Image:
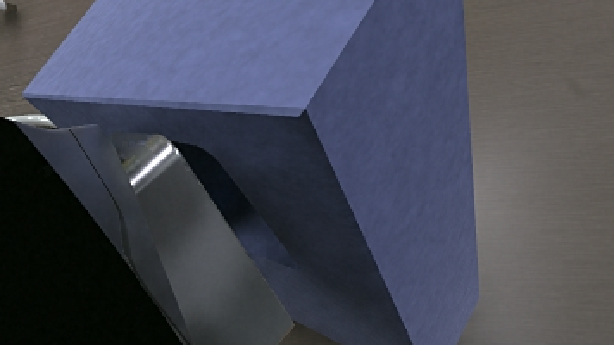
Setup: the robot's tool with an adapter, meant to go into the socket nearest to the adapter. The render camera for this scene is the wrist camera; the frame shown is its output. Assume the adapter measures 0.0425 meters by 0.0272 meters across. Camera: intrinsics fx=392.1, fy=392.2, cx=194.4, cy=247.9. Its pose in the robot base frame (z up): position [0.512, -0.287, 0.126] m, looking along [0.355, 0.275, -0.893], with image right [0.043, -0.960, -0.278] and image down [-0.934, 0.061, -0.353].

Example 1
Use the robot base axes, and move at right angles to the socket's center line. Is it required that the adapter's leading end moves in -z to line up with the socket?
Yes
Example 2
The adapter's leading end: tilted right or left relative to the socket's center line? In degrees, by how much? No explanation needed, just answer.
Right, 13.9°
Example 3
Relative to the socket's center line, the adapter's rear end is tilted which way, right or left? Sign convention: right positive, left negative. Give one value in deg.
-13.9
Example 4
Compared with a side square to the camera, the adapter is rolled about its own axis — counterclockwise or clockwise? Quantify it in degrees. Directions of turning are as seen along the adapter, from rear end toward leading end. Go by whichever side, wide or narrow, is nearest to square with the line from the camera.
Clockwise, 29.1°
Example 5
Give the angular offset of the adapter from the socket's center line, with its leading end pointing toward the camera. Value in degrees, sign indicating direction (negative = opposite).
-0.6
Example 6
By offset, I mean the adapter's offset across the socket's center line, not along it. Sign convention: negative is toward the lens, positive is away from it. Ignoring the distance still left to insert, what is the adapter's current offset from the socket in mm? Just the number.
-12
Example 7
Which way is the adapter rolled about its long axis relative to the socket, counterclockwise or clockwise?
Counterclockwise
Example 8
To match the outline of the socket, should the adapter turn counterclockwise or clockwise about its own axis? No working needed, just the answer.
Clockwise
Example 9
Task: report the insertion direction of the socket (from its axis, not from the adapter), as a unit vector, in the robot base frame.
[0.85, -0.52, 0.00]
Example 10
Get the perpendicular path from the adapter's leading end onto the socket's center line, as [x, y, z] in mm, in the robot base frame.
[3.1, 5.0, -10.0]
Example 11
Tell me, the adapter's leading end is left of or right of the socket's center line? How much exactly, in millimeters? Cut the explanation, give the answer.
Right, 1 mm
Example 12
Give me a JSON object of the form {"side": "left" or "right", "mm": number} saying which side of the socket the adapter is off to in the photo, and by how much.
{"side": "right", "mm": 1}
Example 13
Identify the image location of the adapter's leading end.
(206, 228)
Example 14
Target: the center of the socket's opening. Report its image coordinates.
(214, 206)
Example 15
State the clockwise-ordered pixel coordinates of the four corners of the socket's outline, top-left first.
(111, 131), (207, 147), (304, 273), (218, 239)
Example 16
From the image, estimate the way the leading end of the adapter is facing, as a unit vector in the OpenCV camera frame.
[0.72, -0.67, 0.17]
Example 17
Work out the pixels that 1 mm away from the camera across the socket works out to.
1.3
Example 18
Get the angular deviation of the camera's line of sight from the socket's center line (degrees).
74.3°
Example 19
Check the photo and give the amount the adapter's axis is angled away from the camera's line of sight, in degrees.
77.2°
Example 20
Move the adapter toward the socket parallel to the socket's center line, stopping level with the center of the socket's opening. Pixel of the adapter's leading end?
(228, 195)
